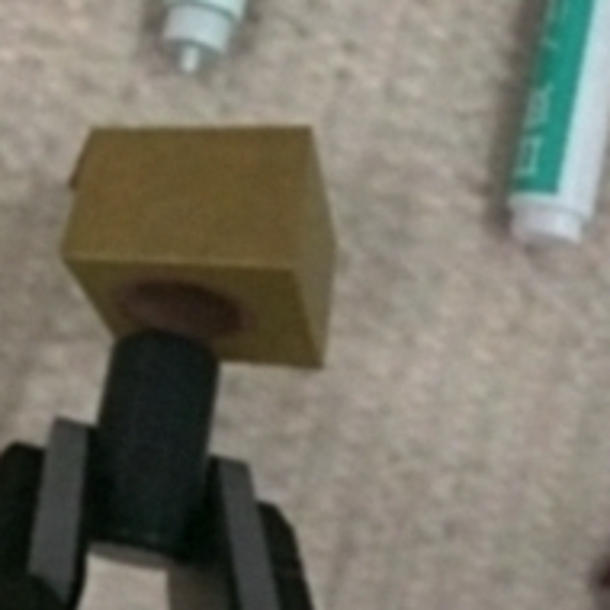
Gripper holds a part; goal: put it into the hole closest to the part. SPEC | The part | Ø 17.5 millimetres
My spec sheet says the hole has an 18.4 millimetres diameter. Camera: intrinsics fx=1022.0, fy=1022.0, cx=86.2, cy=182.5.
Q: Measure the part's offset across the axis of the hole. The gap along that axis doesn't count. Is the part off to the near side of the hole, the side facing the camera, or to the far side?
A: far
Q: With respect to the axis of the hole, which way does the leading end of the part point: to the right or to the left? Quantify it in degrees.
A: 0.7° left
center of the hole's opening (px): (181, 309)
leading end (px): (166, 350)
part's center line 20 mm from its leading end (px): (144, 476)
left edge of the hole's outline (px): (121, 298)
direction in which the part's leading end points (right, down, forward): [0.20, -0.85, 0.50]
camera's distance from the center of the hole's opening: 15.7 cm
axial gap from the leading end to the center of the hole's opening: 3.3 mm
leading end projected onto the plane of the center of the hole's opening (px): (170, 331)
